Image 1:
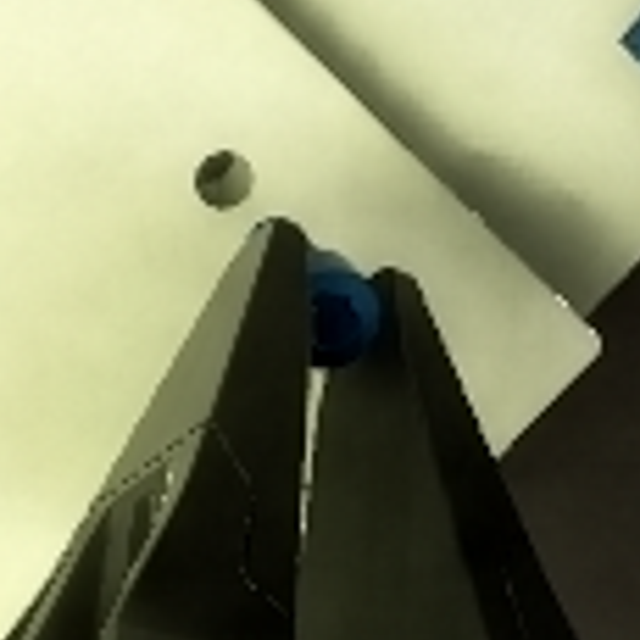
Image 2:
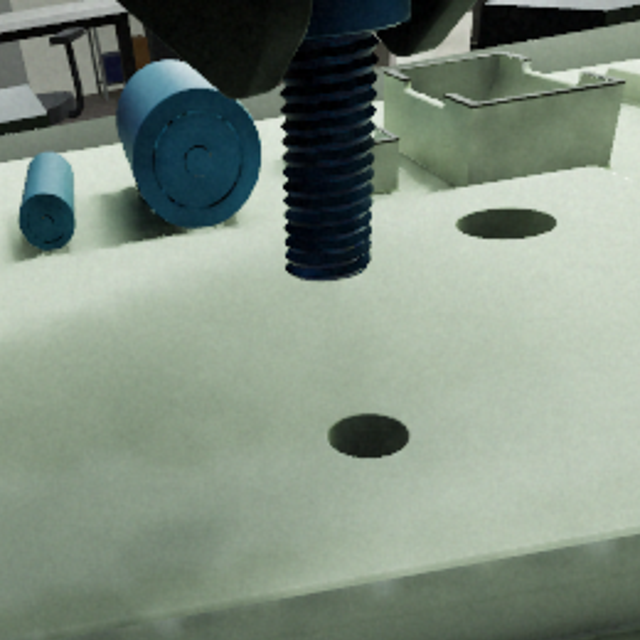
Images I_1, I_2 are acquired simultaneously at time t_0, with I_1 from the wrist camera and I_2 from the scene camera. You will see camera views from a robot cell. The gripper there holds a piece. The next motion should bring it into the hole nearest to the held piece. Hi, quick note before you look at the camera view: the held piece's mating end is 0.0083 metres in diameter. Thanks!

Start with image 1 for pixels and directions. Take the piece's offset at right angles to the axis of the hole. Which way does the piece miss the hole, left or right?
right
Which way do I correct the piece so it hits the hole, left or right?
left
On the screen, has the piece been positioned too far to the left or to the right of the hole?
It has been positioned too far to the right.
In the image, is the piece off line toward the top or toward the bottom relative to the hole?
Toward the bottom
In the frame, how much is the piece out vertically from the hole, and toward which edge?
3 mm, toward the bottom edge
